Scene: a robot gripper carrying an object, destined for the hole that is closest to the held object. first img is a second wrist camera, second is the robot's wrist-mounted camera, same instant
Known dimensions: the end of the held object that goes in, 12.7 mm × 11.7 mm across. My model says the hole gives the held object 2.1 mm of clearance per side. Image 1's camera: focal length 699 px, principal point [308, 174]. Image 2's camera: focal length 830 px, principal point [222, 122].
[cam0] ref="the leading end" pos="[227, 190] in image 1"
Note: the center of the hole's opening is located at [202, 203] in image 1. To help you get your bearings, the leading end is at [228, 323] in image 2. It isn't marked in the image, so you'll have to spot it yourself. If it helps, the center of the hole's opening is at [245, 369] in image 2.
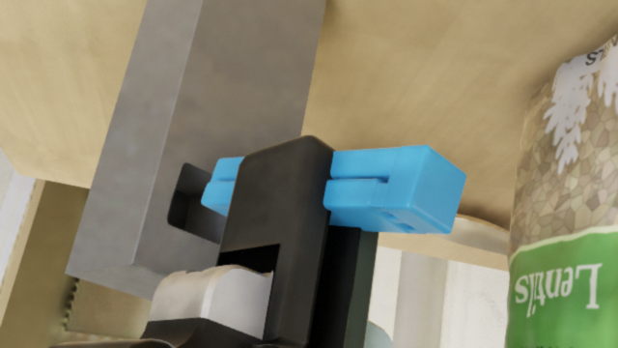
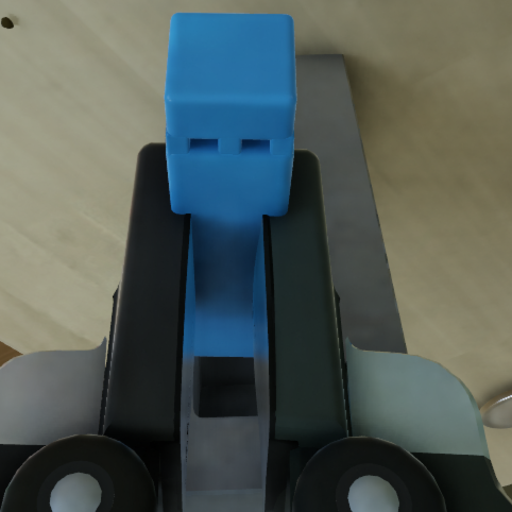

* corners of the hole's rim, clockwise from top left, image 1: [181, 159], [236, 185], [223, 246], [165, 223]
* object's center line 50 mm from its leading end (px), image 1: [394, 195]
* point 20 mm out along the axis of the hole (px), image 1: [256, 191]
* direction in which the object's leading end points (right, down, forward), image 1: [-0.66, 0.00, 0.75]
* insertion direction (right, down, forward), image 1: [-0.69, 0.16, 0.70]
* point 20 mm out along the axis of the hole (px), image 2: [247, 296]
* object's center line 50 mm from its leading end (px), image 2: [233, 124]
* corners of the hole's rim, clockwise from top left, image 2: [192, 327], [294, 324], [303, 414], [193, 418]
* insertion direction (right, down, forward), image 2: [0.01, 0.73, 0.69]
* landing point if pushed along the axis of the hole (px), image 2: [229, 368]
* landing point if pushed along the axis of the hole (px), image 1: [194, 198]

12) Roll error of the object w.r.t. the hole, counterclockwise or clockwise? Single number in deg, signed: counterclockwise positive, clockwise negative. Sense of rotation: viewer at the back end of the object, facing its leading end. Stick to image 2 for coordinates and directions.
-3

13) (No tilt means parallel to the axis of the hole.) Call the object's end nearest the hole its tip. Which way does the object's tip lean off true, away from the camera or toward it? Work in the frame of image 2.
Away

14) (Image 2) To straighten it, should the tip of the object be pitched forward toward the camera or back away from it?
The tip should be pitched forward toward the camera.

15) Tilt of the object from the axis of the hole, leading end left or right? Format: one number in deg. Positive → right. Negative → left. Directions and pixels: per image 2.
-1
